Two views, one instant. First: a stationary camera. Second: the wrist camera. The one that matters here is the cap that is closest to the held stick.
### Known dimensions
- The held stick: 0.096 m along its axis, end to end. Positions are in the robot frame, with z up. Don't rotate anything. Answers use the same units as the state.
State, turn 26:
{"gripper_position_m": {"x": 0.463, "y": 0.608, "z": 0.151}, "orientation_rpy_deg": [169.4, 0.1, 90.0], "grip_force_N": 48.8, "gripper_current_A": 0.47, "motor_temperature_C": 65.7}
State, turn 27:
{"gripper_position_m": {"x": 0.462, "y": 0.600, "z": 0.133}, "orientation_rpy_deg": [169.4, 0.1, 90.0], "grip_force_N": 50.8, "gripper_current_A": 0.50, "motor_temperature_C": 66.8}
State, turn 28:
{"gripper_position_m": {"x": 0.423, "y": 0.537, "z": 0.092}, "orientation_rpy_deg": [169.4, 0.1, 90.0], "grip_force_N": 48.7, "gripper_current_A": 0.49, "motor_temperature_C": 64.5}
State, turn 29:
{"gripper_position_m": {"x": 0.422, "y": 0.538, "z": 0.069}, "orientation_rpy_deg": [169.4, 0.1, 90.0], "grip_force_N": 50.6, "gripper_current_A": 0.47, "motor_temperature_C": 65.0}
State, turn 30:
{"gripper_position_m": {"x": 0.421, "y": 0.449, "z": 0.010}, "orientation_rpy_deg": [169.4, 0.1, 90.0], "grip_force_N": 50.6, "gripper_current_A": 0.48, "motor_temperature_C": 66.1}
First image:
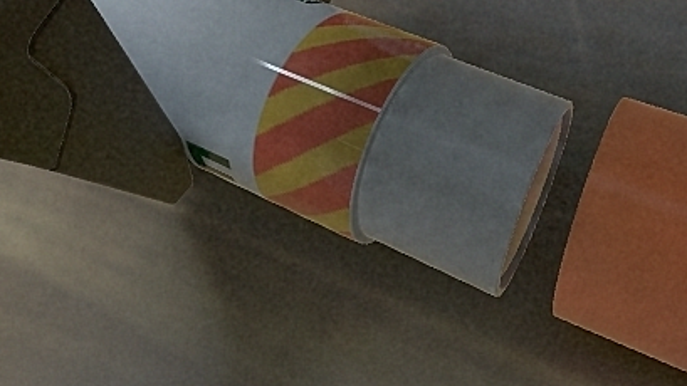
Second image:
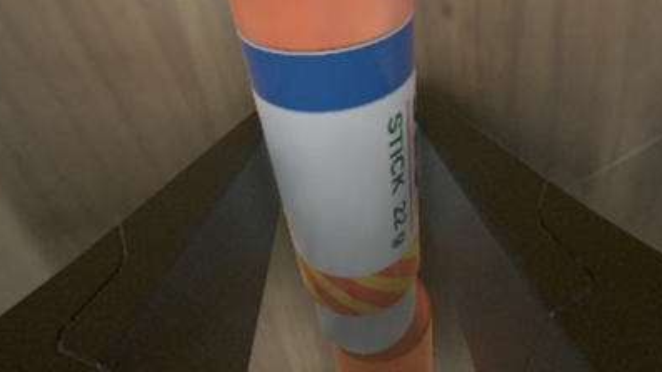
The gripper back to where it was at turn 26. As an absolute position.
{"x": 0.463, "y": 0.608, "z": 0.151}
